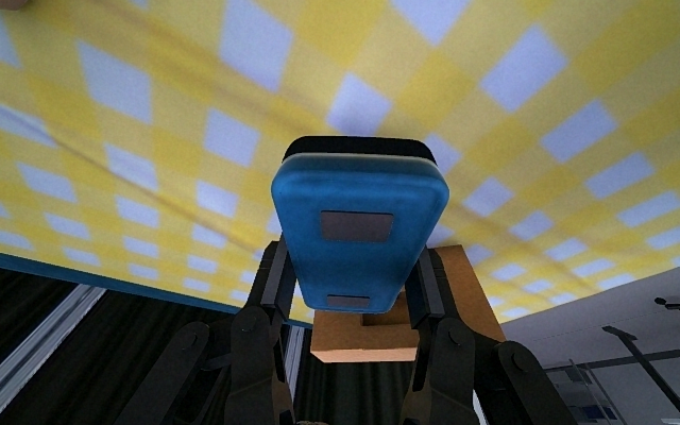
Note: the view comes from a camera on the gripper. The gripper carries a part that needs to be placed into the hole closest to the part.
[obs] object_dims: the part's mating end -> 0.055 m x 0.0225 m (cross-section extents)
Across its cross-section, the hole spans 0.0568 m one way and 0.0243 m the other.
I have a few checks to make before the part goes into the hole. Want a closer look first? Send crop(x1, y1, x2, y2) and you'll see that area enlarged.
crop(170, 100, 480, 410)
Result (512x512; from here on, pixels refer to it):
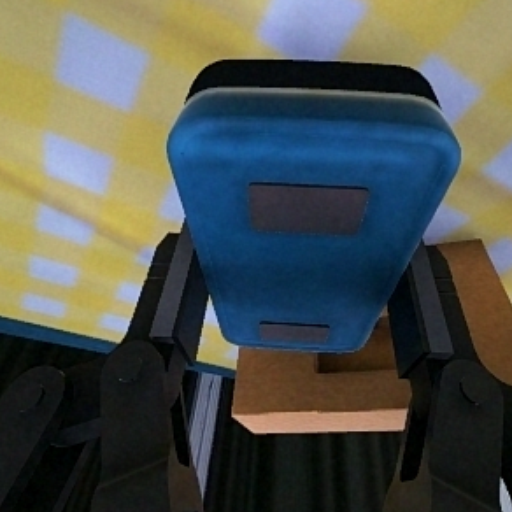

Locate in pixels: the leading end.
[292, 323]

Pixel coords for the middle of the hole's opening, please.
[372, 342]

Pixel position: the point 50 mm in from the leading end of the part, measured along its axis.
[298, 262]

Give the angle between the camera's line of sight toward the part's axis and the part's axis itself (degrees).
22°

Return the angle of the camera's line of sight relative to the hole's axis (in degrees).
21°

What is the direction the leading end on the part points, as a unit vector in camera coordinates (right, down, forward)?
[-0.01, 0.68, 0.73]

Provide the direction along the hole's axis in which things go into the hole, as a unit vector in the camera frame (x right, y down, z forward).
[0.24, 0.70, 0.67]

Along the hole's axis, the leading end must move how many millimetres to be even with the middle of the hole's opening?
29.0 mm

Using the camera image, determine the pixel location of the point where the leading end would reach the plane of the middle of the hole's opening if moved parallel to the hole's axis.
[305, 349]

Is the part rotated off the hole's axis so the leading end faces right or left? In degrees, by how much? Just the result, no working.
left, 13°

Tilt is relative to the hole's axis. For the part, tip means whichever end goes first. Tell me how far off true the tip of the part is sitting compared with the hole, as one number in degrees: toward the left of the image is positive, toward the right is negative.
13°

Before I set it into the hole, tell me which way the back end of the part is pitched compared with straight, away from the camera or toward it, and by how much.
Toward the camera by 6°

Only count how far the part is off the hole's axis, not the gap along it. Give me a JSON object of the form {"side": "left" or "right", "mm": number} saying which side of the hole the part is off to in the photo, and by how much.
{"side": "left", "mm": 31.2}

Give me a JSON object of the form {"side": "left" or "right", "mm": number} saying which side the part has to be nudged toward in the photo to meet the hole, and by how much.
{"side": "right", "mm": 31.2}

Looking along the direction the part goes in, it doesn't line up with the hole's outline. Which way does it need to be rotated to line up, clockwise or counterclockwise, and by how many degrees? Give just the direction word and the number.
counterclockwise 2

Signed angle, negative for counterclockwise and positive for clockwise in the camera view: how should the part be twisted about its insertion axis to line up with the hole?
-2°
